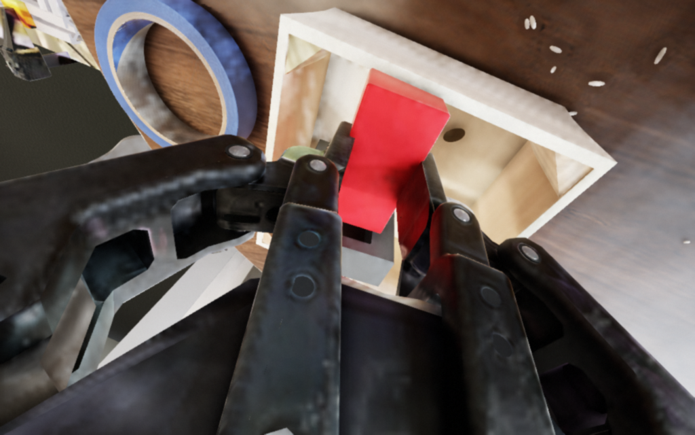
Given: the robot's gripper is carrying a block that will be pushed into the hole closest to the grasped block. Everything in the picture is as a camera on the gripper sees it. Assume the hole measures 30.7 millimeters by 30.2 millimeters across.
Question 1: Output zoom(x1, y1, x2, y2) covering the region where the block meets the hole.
zoom(200, 50, 450, 300)
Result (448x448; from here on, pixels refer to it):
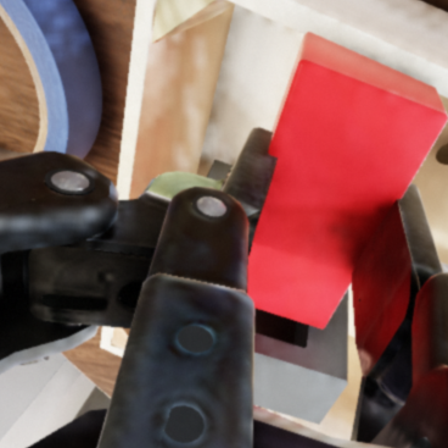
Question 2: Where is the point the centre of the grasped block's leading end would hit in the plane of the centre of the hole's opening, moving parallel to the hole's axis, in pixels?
[273, 289]
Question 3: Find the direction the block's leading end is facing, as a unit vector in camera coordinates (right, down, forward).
[-0.30, 0.68, 0.66]
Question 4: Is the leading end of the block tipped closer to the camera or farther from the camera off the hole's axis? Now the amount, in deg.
0 degrees
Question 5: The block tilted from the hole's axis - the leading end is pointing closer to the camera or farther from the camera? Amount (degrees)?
0 degrees
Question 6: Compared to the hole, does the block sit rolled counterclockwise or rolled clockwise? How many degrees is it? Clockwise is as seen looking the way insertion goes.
1 degree counterclockwise
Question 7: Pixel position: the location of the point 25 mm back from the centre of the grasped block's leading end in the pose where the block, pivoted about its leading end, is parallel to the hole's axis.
[308, 206]
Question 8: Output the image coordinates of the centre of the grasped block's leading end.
[277, 279]
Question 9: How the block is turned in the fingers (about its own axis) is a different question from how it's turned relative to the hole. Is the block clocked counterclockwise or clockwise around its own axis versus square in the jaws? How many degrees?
1 degree counterclockwise
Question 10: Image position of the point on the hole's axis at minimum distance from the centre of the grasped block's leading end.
[262, 283]
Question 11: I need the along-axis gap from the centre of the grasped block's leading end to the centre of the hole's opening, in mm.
3.8
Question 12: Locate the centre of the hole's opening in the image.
[259, 292]
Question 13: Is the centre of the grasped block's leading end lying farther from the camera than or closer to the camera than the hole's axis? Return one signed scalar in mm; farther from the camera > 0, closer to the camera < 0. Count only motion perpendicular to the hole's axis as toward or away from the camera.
3.7
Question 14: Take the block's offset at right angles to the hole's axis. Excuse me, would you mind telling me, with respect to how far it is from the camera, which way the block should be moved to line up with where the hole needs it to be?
Nearer the camera
